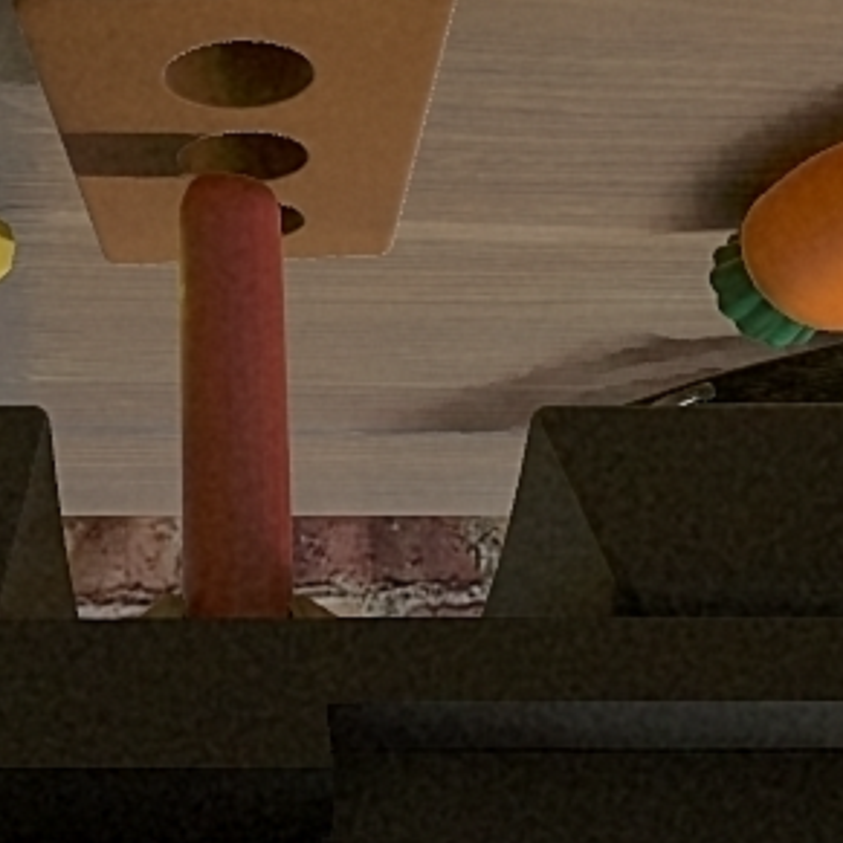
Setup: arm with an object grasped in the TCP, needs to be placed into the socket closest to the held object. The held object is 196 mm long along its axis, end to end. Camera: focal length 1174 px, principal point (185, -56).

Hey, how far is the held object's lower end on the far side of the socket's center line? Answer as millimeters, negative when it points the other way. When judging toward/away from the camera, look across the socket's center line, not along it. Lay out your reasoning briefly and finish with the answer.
Leading end at (228, 180), socket at (242, 158)
Gap along the axis ≈ 4.3 mm
Pushed straight in, it lands at (227, 154)
Its miss has a component of 5.4 px to the near side
Scale that way ≈ 2.64 px/mm
Offset = 5.4 / 2.64 = 2.0 mm
Answer: -2.0

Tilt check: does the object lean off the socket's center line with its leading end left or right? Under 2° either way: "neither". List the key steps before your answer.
Leading end at (228, 180)
50 mm back along its center line: (206, 547)
If it were straight, that would be at (242, 552)
The difference has a component of 35.3 px left
At about 7.96 px/mm, that's 35.3 / 7.96 = 4.4 mm
Its back end leans asin(4.4 / 50) = 5° that way, so its leading end points right
Answer: Right

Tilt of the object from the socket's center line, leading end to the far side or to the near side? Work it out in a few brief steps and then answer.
If it were straight, the object would be seen about 68° from end-on
It's seen about 64° from end-on
Its back end leans 68 - 64 = 4° to the near side, so its leading end points to the far side
Answer: Far side

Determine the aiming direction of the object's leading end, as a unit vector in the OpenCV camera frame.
[0.08, -0.79, 0.61]

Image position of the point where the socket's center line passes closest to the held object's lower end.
(243, 185)
